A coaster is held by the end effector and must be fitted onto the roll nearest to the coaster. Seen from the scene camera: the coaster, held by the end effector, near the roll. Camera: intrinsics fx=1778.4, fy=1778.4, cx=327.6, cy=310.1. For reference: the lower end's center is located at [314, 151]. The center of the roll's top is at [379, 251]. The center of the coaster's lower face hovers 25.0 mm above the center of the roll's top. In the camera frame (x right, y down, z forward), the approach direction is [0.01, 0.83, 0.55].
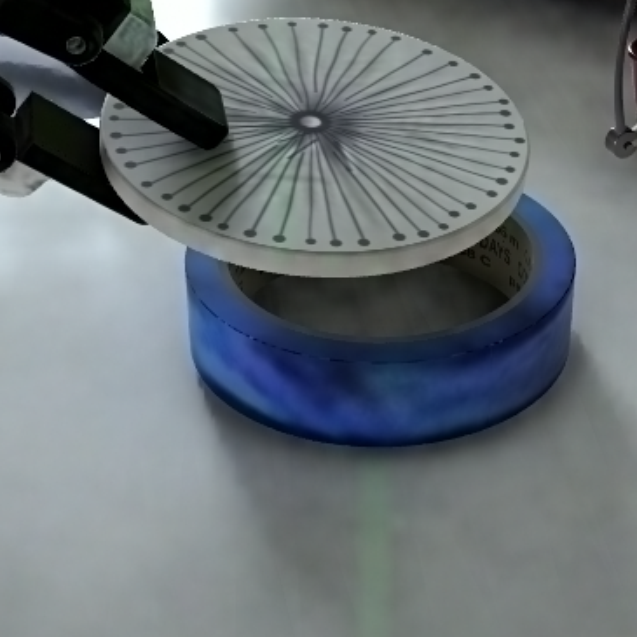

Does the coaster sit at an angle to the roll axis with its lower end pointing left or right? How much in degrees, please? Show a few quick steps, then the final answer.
Lower end at [314, 151]
10 mm back along its center line: [316, 116]
If it were straight, that would be at [313, 114]
The difference has a component of 3.4 px right
At about 4.17 px/mm, that's 3.4 / 4.17 = 0.8 mm
Its upper end leans asin(0.8 / 10) = 5° that way, so its lower end points left
Answer: 5° left
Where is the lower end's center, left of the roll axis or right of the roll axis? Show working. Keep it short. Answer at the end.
Lower end at [314, 151], roll at [379, 251]
Gap along the axis ≈ 25.0 mm
Pushed straight on, it lands at [315, 239]
Its miss has a component of 64.4 px left
Scale that way ≈ 4.01 px/mm
Offset = 64.4 / 4.01 = 16.1 mm
Answer: left
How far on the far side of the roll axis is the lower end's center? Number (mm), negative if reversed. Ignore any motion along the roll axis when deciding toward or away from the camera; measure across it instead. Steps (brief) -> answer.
Lower end at [314, 151], roll at [379, 251]
Gap along the axis ≈ 25.0 mm
Pushed straight on, it lands at [315, 239]
Its miss has a component of 12.1 px away from the camera
Scale that way ≈ 2.09 px/mm
Offset = 12.1 / 2.09 = 5.8 mm
Answer: 5.8
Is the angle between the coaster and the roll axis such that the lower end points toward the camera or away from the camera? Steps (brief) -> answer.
If it were straight, the coaster would be seen about 62° from end-on
It's seen about 56° from end-on
Its upper end leans 62 - 56 = 6° toward the camera, so its lower end points away from the camera
Answer: away
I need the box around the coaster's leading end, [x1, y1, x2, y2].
[100, 42, 525, 281]
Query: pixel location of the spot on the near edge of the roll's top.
[383, 364]
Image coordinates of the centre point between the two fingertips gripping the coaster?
[185, 159]
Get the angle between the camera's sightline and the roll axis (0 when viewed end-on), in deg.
58
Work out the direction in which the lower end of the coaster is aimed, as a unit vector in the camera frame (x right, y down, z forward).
[-0.07, 0.78, 0.62]
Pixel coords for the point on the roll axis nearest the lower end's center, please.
[380, 162]
